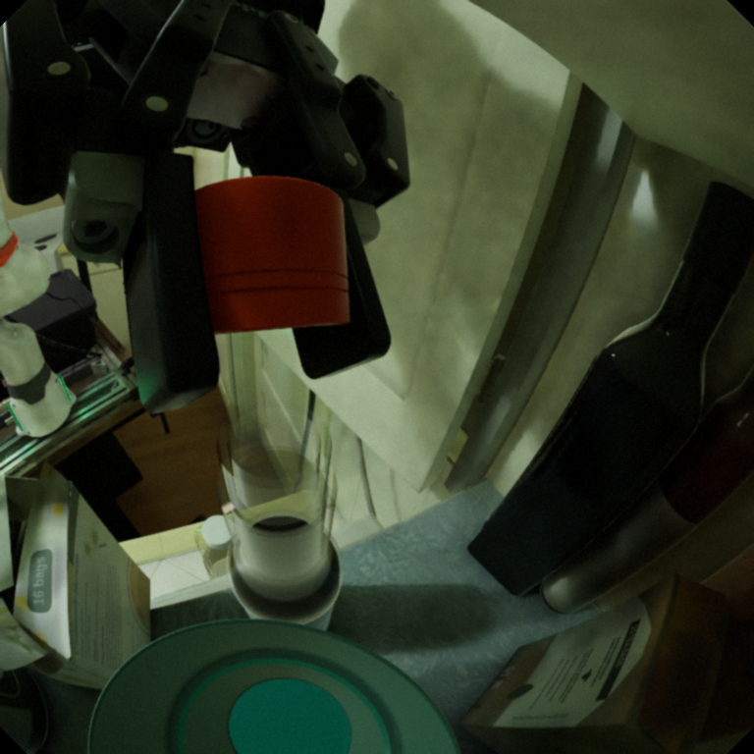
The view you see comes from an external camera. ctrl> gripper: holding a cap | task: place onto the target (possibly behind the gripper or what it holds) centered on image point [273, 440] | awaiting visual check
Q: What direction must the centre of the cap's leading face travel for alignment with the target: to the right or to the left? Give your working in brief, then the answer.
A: Bottom at (261, 330), target at (273, 440)
Gap along the axis ≈ 26.7 mm
Pushed straight on, it lands at (265, 432)
Its miss has a component of 7.8 px to the left
Scale that way ≈ 4.42 px/mm
Offset = 7.8 / 4.42 = 1.8 mm
So: right

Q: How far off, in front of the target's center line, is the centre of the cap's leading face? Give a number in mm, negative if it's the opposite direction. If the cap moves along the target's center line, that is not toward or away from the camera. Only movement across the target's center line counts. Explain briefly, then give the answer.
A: Bottom at (261, 330), target at (273, 440)
Gap along the axis ≈ 26.7 mm
Pushed straight on, it lands at (265, 432)
Its miss has a component of 7.8 px away from the viewer
Scale that way ≈ 3.34 px/mm
Offset = 7.8 / 3.34 = 2.3 mm
So: -2.3

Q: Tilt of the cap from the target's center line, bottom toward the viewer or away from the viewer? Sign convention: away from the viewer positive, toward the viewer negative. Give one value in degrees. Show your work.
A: If it were straight, the cap would be seen about 59° from end-on
It's seen about 90° from end-on
Its top leans 90 - 59 = 31° away from the viewer, so its bottom points toward the viewer
So: -31

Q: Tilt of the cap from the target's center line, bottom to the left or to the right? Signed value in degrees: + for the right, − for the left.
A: 4

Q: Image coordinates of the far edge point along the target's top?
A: (271, 399)

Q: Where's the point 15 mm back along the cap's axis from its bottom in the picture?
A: (258, 247)

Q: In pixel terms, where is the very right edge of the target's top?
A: (331, 436)

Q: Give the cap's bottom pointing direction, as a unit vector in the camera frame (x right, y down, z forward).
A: [0.05, 0.99, 0.15]

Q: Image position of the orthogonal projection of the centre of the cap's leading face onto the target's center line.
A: (271, 337)
